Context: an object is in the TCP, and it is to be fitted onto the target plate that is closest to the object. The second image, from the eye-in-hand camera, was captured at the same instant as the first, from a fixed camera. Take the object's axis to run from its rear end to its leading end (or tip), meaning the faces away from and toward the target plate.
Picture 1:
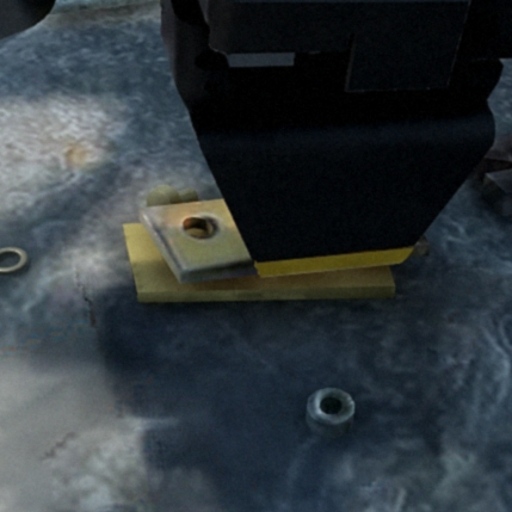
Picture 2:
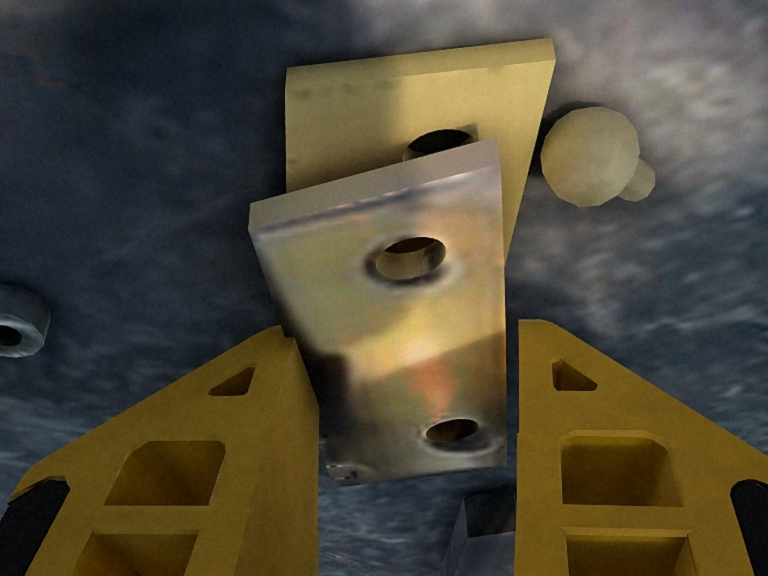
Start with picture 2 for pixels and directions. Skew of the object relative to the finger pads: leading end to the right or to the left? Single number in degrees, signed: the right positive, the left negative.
-4.4
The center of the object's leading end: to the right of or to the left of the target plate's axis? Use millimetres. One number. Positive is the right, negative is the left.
0
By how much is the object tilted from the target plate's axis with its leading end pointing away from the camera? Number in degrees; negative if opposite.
-1.2
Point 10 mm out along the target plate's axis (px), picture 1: (256, 223)
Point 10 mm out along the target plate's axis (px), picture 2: (393, 346)
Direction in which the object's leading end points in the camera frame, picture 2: [-0.01, -0.80, 0.60]
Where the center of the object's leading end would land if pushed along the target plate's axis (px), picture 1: (284, 250)
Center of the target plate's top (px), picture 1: (256, 253)
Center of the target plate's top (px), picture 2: (392, 280)
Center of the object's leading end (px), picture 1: (284, 237)
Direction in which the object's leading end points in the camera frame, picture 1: [-0.11, 0.75, 0.65]
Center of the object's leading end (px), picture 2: (397, 341)
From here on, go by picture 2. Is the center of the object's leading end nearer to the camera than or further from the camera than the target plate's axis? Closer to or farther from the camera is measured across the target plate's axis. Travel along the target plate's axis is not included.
Further
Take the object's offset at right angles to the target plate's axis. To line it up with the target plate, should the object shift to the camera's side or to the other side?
the camera's side
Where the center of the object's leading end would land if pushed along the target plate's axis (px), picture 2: (396, 314)
